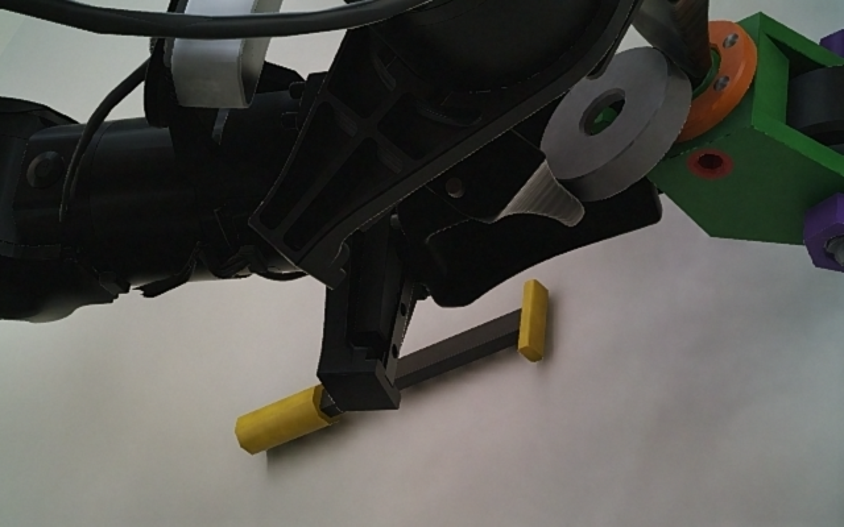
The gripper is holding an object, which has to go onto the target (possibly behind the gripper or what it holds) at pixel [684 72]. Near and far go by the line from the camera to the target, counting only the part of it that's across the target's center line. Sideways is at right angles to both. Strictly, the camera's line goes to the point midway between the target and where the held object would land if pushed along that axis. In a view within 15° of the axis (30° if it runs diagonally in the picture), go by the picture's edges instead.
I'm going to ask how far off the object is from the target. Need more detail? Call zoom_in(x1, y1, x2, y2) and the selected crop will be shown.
zoom_in(404, 0, 844, 440)
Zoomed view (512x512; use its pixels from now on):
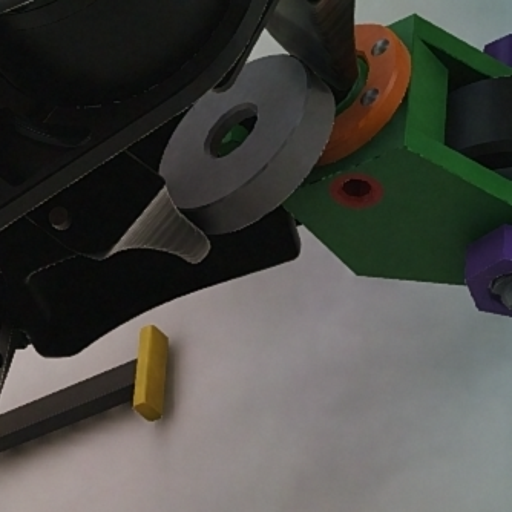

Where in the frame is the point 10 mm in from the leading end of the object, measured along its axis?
[232, 131]

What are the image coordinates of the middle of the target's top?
[327, 84]

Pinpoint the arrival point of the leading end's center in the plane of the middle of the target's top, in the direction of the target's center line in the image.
[269, 166]

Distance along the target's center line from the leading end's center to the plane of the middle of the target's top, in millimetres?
4.4 mm

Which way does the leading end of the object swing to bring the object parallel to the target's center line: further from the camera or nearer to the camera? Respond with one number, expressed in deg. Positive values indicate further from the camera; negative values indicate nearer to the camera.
4

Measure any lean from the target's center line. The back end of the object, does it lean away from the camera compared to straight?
Yes

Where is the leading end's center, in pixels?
[258, 156]

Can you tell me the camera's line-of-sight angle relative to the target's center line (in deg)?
56 degrees
